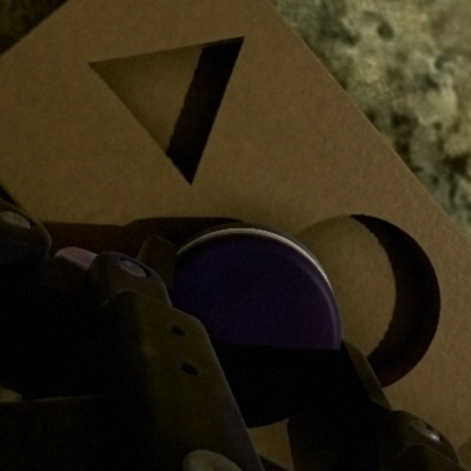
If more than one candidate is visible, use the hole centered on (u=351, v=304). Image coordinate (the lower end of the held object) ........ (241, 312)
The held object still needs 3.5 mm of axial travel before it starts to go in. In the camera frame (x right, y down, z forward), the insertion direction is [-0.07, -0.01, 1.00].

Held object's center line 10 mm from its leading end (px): (241, 328)
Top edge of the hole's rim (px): (352, 214)
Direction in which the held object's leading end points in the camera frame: [0.01, -0.10, 0.99]
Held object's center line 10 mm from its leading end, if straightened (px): (245, 324)
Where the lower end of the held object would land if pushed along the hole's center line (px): (240, 308)
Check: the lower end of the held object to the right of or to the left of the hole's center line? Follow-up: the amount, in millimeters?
Left, 25.1 mm
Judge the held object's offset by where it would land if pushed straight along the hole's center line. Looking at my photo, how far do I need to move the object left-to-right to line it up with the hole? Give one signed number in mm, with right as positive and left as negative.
+25.1 mm
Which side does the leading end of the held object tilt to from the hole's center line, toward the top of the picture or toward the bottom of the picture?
Up
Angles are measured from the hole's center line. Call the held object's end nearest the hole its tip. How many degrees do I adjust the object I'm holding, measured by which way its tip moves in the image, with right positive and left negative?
-4°
